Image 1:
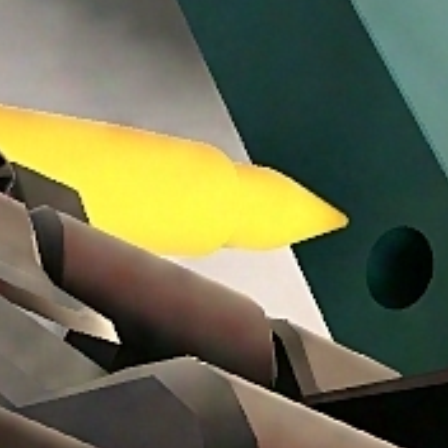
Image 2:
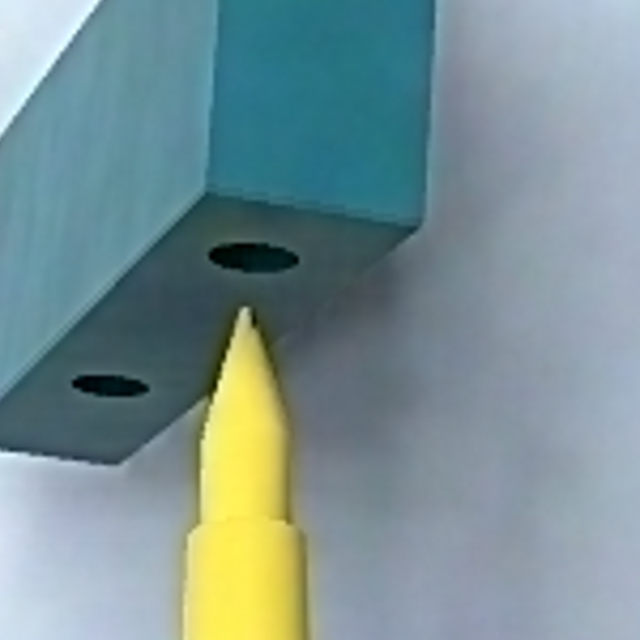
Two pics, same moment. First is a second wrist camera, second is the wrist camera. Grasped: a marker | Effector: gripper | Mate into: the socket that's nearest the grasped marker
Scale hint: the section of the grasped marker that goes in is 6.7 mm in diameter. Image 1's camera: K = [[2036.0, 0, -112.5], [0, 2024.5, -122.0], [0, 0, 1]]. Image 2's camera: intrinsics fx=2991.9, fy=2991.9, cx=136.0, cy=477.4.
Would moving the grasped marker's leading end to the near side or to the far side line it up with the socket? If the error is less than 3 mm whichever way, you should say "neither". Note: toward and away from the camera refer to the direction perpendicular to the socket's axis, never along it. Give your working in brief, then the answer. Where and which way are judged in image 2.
Image 2: leading end at (246, 306), socket at (253, 258)
Image 1: leading end at (345, 221), socket at (399, 267)
Let g be the gap along the axis, d the offset away from image 2's camera, and s the offset to the right in image 2
s ≈ -0.3 mm
In image 2 it looks 4.2 mm out along the axis: 0.95 g + 0.31 d = 4.2
In image 1 it looks 5.8 mm out along the axis: 0.66 g + 0.7 d + 0.27 s = 5.8
Solving: g = 2.4 mm, d = 6.1 mm
Final answer: near side
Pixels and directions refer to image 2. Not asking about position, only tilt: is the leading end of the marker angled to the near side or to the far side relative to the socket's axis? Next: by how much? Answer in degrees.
far side, 10°
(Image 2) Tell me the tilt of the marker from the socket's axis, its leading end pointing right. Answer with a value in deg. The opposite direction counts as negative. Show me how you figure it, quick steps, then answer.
Leading end at (246, 306)
20 mm back along its center line: (247, 518)
If it were straight, that would be at (231, 530)
The difference has a component of 14.4 px right
At about 11.81 px/mm, that's 14.4 / 11.81 = 1.2 mm
Its tail end leans asin(1.2 / 20) = 3° that way, so its leading end points left
Final answer: -3
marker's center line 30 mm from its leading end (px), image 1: (134, 191)
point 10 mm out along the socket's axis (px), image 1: (326, 243)
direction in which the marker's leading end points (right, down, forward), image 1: [0.74, 0.19, 0.65]
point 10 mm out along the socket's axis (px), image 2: (245, 370)
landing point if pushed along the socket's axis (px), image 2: (248, 279)
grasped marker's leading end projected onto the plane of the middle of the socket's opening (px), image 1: (362, 227)
